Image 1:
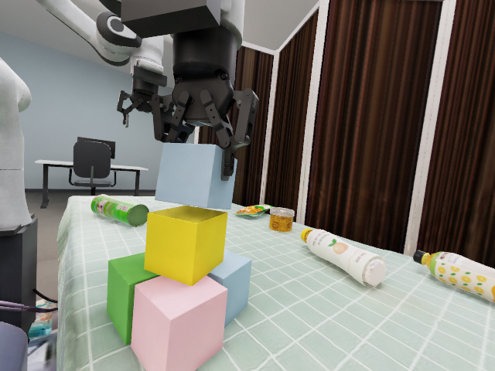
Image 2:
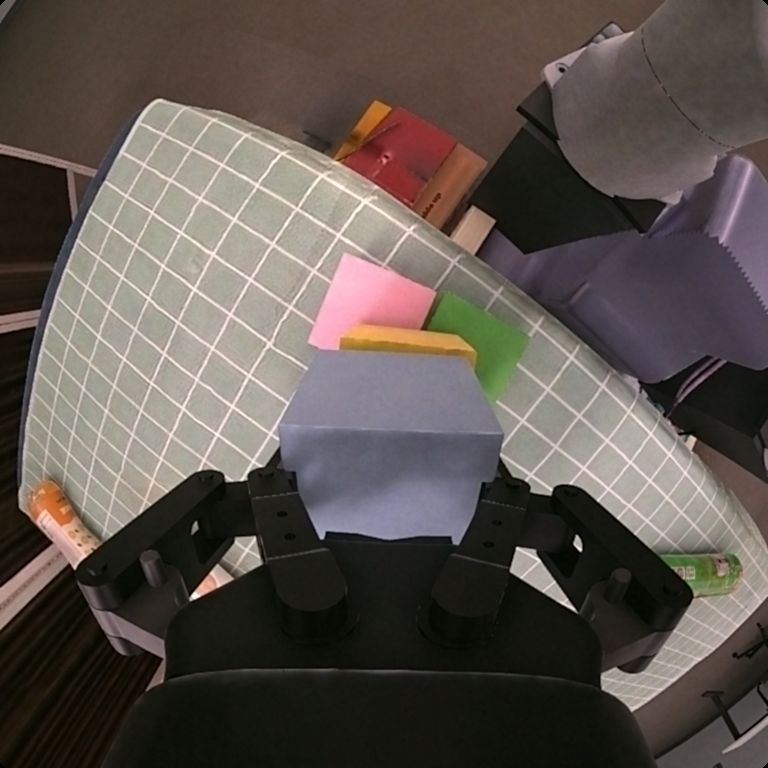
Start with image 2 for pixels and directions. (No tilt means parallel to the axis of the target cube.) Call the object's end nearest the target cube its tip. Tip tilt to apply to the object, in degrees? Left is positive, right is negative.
-2°
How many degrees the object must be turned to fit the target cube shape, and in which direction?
3° clockwise
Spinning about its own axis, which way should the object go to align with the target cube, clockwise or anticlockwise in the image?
It should go clockwise.
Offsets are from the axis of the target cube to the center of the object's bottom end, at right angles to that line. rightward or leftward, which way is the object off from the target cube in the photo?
leftward
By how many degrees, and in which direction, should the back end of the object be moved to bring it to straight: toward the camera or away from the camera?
10°, toward the camera
